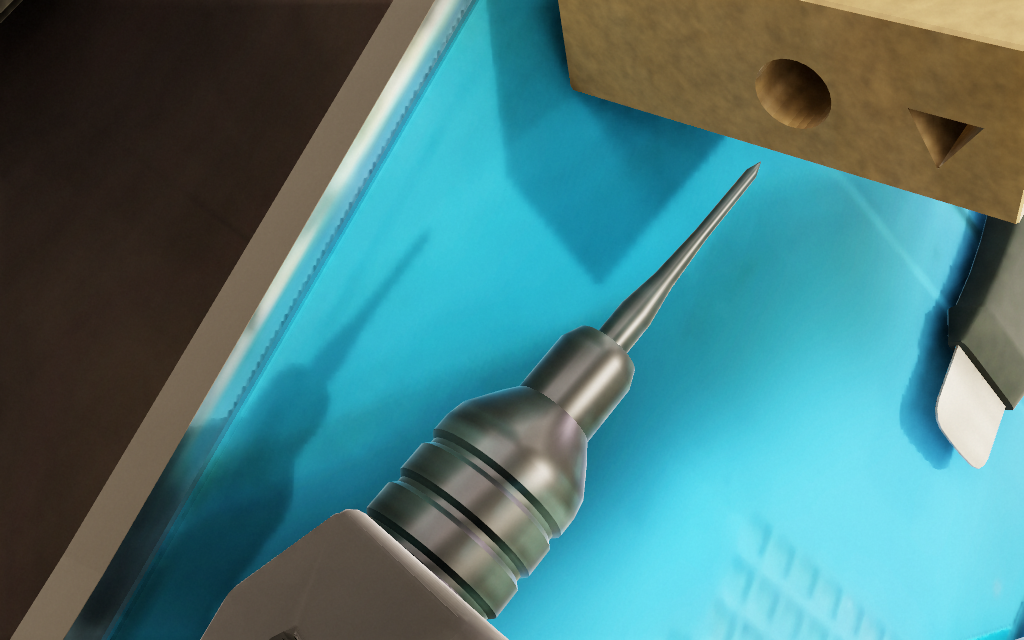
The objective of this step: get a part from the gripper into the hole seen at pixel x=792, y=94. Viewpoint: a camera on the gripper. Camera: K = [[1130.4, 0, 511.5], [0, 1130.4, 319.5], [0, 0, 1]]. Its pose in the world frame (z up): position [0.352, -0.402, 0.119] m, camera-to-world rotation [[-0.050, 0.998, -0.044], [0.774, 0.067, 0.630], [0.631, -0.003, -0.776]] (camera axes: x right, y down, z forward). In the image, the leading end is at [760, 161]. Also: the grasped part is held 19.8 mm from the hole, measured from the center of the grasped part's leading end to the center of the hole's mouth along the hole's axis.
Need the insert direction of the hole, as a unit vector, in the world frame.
[-0.71, 0.70, 0.00]

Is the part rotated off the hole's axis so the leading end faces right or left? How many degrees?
right, 0.6°

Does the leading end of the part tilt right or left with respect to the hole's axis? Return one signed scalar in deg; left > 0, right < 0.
-0.6

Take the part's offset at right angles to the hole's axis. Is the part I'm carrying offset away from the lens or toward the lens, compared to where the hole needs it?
It's offset toward the lens.

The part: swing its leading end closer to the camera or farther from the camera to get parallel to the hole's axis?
farther

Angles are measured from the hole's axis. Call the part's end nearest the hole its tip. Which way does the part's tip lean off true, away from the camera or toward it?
Toward

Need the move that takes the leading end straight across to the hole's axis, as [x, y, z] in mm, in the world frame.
[2.4, 2.4, -8.8]

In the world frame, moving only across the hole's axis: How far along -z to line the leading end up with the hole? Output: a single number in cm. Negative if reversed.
+0.88
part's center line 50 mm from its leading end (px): [457, 530]
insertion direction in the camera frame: [0.58, -0.66, 0.47]
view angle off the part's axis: 58.1°
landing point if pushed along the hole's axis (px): [844, 57]
